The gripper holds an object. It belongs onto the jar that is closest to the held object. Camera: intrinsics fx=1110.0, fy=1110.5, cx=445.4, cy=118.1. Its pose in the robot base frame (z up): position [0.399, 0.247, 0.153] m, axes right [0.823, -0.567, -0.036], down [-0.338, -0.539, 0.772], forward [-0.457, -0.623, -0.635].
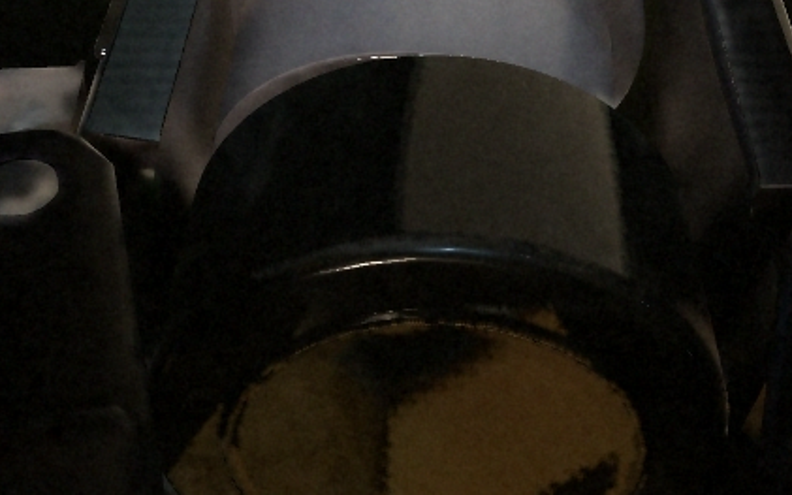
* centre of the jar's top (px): (414, 196)
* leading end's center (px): (439, 255)
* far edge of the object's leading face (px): (429, 408)
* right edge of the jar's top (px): (620, 208)
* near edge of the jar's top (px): (420, 56)
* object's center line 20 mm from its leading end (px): (434, 447)
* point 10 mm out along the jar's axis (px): (408, 290)
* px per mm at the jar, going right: 10.8
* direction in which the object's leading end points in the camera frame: [0.01, -0.62, 0.78]
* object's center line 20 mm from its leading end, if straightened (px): (429, 474)
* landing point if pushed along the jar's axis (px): (442, 197)
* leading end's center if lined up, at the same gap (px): (410, 254)
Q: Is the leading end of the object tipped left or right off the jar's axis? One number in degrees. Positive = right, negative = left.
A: -1
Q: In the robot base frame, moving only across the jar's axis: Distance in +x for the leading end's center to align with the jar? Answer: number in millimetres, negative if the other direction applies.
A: -2
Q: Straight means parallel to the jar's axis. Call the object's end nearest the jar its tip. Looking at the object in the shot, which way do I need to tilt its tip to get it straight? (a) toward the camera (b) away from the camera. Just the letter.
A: a
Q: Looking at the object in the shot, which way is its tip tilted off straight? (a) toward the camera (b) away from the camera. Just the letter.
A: b
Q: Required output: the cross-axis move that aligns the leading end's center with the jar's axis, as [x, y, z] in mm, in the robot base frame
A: [-2.1, 1.4, 0.0]
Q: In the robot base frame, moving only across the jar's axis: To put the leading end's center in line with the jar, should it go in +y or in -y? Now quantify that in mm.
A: +y, 1 mm
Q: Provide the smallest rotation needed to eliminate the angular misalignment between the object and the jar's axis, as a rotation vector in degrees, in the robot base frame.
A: [9, -8, 0]
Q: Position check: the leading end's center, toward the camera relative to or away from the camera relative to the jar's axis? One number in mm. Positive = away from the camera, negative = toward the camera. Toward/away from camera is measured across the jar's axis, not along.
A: 0
